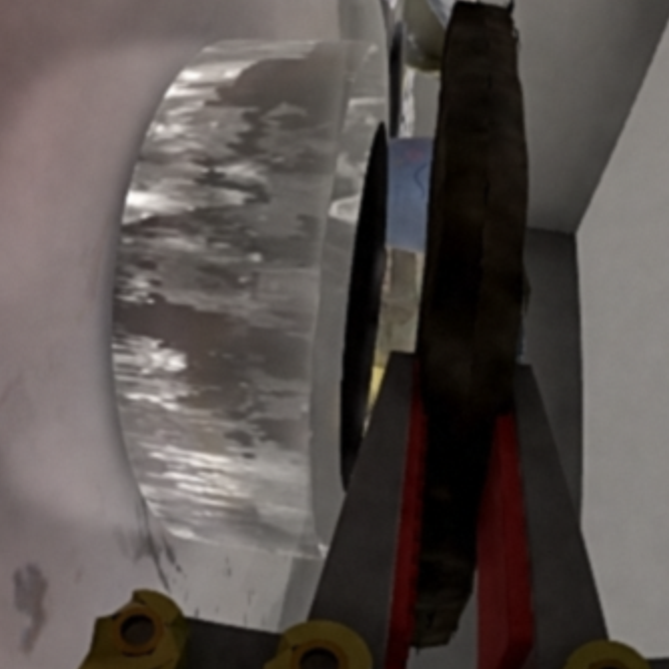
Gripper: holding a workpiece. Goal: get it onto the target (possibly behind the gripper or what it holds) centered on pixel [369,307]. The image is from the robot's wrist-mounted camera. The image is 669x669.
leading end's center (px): [414, 333]
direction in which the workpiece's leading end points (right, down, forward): [-0.99, -0.10, 0.04]
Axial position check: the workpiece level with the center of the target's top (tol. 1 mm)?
no
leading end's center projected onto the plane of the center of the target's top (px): [362, 327]
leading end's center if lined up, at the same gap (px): [416, 312]
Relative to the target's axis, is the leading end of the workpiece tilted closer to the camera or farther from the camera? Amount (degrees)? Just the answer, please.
0°
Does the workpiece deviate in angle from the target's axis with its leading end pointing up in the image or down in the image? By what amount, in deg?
0°
